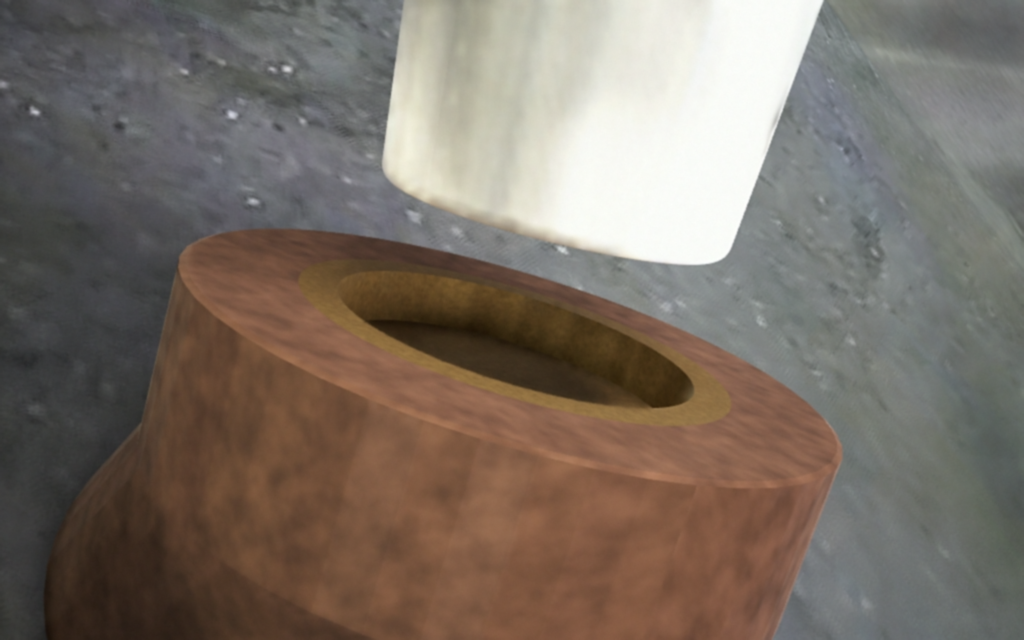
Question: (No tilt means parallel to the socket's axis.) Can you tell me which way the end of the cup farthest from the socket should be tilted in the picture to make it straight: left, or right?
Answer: Right
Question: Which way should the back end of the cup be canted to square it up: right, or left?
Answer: It should be canted right.
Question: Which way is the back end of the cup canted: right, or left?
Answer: It's canted left.
